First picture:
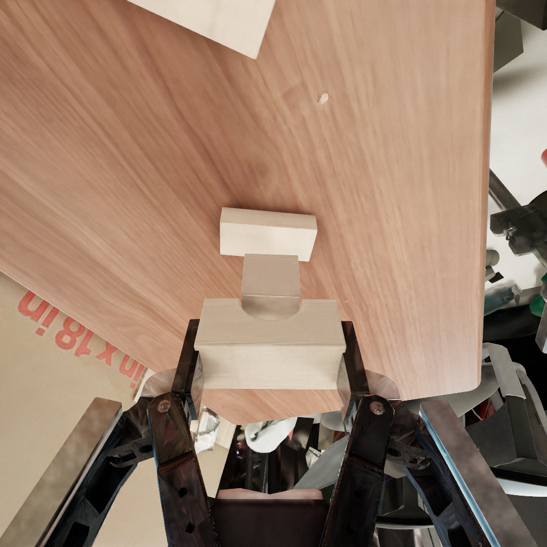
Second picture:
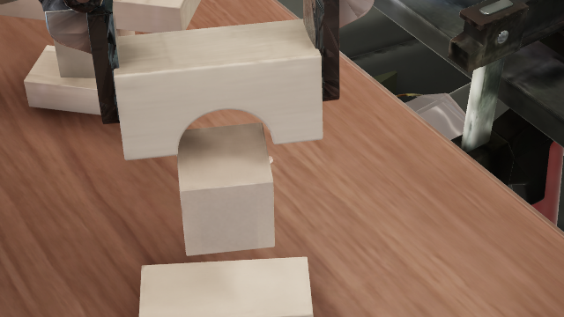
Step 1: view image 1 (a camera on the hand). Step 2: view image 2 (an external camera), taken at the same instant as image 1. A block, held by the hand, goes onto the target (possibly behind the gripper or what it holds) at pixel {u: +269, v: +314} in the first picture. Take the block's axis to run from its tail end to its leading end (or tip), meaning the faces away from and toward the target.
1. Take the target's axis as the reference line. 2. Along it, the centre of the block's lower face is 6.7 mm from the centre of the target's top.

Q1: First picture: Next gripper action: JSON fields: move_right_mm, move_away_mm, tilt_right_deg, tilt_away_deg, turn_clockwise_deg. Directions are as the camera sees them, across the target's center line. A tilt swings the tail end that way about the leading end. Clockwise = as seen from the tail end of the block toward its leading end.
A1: {"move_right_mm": -0.3, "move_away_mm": 4.8, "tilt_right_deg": 0, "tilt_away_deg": 11, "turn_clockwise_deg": 1}
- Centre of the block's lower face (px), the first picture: (270, 320)
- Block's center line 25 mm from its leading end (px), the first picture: (270, 361)
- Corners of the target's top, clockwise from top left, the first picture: (240, 295), (301, 297), (295, 331), (241, 330)
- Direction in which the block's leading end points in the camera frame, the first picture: [0.00, -0.60, 0.80]
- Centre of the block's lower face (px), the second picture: (220, 128)
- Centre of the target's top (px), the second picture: (222, 154)
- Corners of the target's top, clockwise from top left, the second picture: (173, 128), (263, 120), (274, 181), (178, 191)
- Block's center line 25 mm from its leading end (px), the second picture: (215, 56)
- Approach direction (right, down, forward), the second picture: [0.01, 0.76, 0.65]
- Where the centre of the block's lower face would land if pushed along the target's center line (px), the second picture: (221, 144)
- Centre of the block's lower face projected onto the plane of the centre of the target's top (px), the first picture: (270, 309)
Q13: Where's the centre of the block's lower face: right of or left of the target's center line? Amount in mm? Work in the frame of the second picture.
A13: 0 mm
